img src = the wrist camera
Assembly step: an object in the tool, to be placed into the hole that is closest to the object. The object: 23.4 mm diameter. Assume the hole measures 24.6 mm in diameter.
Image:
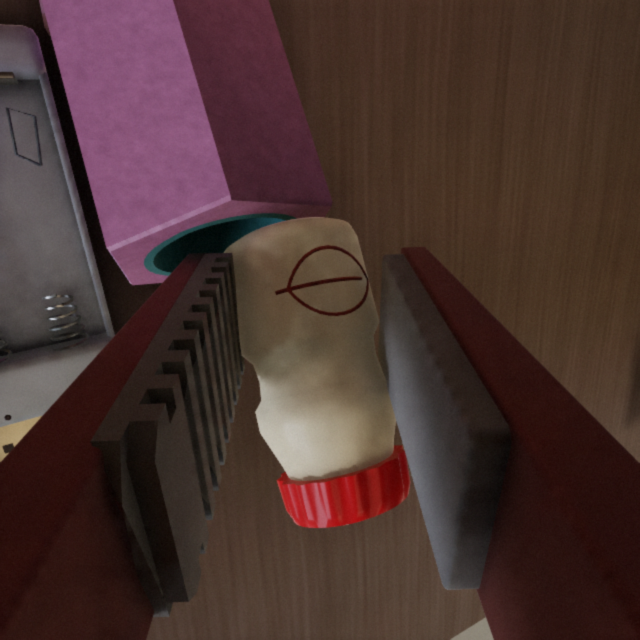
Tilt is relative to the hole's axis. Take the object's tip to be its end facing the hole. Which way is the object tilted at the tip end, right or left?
Right

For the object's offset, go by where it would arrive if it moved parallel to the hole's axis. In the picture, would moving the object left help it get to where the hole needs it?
Yes

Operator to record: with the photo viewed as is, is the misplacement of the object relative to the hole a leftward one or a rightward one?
Rightward

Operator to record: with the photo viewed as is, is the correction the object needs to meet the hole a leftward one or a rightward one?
Leftward

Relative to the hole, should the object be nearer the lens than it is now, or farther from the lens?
Farther

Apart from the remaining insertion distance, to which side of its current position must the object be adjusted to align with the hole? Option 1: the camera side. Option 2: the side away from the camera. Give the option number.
2
